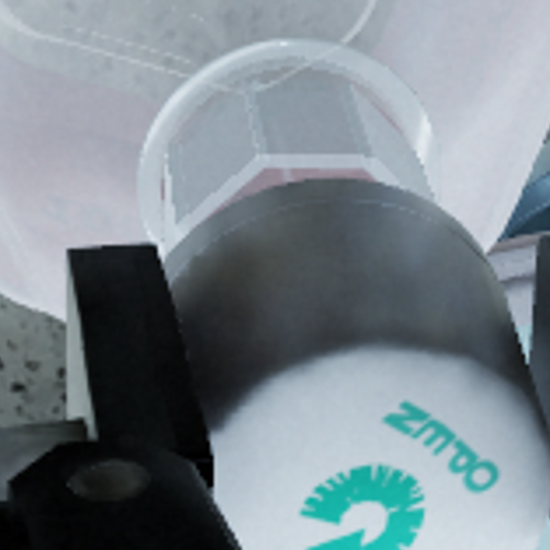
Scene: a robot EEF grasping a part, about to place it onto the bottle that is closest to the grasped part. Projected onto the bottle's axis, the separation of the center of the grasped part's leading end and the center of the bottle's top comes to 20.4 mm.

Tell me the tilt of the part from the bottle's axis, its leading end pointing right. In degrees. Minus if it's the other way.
-1.5

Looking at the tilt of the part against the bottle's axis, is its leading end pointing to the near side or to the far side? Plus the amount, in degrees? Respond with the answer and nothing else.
near side, 5.0°

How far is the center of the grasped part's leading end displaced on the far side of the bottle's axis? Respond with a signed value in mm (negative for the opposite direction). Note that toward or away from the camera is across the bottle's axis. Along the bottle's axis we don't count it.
-4.4

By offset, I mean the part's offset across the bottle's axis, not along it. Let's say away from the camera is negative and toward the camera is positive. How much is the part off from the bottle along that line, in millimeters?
+4.4 mm

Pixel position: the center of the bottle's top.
(306, 278)

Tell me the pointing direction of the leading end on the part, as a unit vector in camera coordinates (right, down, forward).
[-0.04, -0.48, 0.87]

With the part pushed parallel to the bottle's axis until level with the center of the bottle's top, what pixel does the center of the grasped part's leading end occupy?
(294, 239)

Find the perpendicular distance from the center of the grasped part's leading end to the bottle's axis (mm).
4.4 mm
